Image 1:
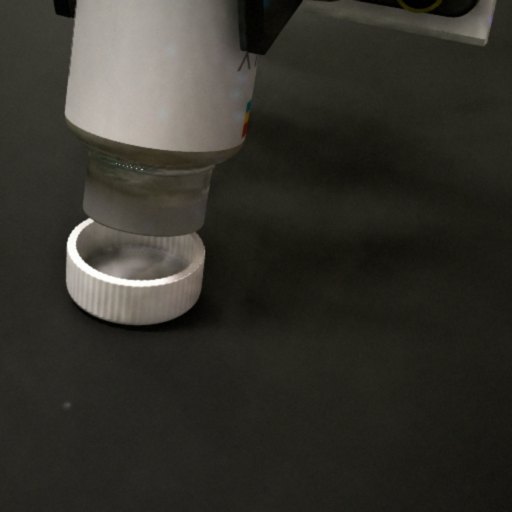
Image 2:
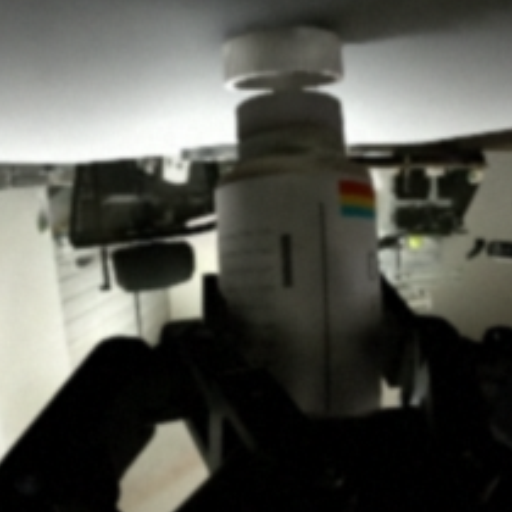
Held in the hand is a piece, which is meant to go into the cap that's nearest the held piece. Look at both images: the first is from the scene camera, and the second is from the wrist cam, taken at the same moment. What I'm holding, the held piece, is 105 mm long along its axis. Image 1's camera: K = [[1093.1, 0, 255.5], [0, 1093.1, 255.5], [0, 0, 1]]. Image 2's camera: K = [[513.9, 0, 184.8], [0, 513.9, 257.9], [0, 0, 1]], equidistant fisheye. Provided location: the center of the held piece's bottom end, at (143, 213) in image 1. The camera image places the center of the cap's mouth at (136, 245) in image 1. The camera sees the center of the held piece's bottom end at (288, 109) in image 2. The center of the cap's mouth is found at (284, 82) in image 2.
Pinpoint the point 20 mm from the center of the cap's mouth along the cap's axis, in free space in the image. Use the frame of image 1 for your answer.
(140, 186)
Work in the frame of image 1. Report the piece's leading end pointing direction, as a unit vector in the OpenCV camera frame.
[-0.16, 0.92, 0.36]
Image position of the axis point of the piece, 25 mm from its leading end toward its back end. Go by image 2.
(294, 184)
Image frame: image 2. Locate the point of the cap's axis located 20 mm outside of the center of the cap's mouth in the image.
(288, 142)
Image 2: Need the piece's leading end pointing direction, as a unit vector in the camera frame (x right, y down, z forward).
[-0.03, -1.00, 0.06]
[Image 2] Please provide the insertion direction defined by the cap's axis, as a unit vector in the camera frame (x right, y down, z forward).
[-0.07, -0.98, -0.16]
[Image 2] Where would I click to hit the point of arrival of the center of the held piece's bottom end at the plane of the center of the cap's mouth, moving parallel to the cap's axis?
(286, 81)
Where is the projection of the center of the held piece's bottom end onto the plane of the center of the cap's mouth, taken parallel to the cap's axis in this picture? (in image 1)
(141, 240)
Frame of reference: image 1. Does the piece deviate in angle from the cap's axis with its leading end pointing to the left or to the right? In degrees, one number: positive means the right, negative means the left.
-4
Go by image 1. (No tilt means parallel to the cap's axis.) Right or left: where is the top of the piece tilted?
right
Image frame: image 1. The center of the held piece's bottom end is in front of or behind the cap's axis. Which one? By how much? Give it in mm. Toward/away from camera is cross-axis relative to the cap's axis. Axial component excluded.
2.7 mm behind
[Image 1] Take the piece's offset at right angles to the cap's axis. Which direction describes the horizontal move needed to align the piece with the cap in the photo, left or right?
Left
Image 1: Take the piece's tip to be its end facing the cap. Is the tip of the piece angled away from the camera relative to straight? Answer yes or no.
no
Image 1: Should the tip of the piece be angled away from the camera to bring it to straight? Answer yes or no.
yes
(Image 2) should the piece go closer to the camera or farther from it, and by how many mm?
farther from the camera, 3.0 mm
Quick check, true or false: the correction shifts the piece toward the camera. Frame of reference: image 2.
False
